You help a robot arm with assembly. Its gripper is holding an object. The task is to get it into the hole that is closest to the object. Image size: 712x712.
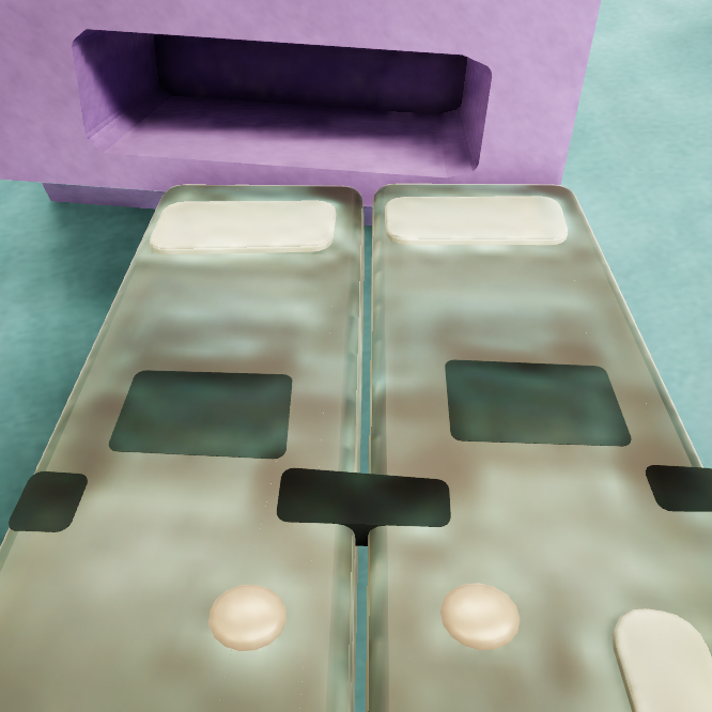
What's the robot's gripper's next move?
Swing the object's tail end 4° to the left and 7° toward the viewer, pivoting on its leading end. Turn it 4° clockwise, as seen from its tail end. Shift the object 16.9 mm to the left and 11.2 mm toward the viewer. Then push it straight in.
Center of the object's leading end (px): [367, 224]
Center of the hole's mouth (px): [280, 106]
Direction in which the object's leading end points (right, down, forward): [0.02, -0.64, 0.77]
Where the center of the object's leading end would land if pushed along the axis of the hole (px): [368, 211]
